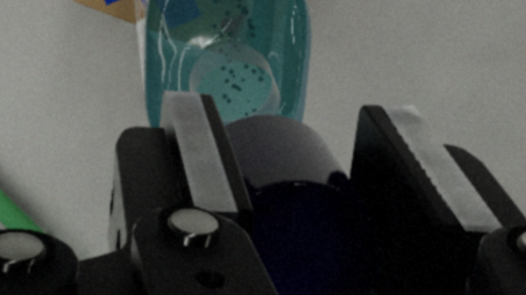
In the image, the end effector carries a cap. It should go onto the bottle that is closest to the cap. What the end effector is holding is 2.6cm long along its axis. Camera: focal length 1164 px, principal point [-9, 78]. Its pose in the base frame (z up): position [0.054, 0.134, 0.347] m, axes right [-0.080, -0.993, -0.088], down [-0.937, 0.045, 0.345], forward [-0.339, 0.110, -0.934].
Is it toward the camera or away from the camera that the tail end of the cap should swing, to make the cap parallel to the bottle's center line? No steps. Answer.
Away
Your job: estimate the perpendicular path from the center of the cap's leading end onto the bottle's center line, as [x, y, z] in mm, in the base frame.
[0.1, 0.0, 0.0]
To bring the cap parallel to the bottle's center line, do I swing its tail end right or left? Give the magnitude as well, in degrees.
1.4 degrees left
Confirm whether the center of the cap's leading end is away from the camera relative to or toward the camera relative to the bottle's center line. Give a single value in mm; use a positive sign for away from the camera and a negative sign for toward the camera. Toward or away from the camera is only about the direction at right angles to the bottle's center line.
0.1
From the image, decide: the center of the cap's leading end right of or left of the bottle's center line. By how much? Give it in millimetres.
0.1 mm left
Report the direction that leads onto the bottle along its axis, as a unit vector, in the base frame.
[0.00, 0.00, -1.00]
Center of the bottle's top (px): [232, 82]
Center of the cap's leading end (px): [263, 183]
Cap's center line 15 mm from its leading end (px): [278, 226]
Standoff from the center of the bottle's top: 43.2 mm
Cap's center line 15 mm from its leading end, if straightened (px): [277, 230]
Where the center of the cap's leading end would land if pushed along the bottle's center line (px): [232, 83]
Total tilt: 2.4 degrees
